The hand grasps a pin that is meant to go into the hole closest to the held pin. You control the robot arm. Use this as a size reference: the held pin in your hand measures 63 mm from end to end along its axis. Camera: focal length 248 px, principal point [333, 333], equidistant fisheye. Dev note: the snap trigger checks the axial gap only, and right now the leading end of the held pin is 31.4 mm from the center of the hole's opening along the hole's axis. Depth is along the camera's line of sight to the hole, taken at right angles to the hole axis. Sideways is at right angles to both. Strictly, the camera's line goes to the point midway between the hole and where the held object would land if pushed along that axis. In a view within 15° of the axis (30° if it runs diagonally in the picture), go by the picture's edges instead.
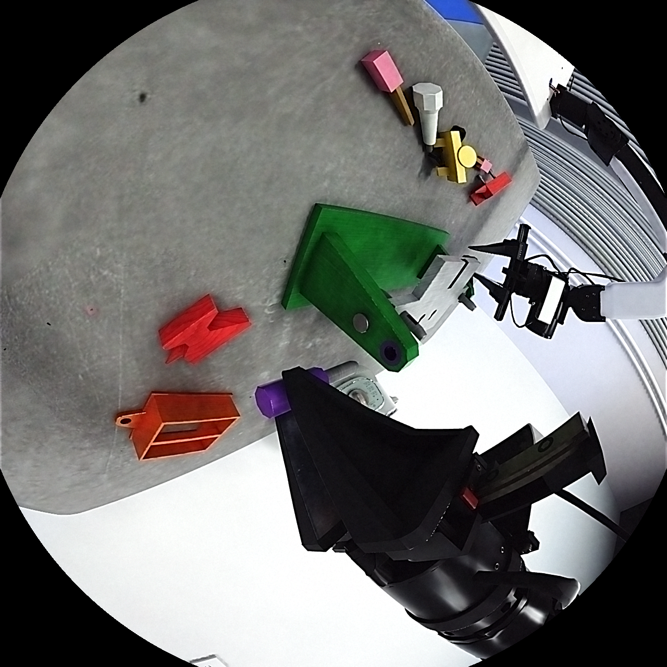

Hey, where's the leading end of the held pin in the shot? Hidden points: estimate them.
[355, 365]
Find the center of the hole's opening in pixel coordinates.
[390, 353]
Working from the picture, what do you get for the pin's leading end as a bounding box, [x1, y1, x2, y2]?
[350, 360, 359, 370]
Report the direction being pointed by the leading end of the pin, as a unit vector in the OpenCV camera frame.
[0.68, -0.17, 0.71]
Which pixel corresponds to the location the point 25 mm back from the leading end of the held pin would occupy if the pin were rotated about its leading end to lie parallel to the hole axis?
[322, 380]
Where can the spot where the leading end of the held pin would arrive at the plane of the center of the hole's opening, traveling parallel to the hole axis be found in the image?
[387, 350]
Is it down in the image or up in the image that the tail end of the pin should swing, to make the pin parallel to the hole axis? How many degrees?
1° down
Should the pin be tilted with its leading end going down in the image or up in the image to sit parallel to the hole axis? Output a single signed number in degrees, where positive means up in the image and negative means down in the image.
+1
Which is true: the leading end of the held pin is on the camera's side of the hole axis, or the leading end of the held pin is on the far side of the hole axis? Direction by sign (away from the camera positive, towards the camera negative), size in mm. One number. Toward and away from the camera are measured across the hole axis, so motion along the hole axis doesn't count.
+1.7
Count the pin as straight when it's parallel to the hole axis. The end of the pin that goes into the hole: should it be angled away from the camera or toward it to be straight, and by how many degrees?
Toward the camera, 7°
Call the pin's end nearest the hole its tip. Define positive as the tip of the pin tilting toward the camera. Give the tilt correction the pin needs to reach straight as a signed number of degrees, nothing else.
7
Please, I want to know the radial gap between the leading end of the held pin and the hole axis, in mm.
3.1
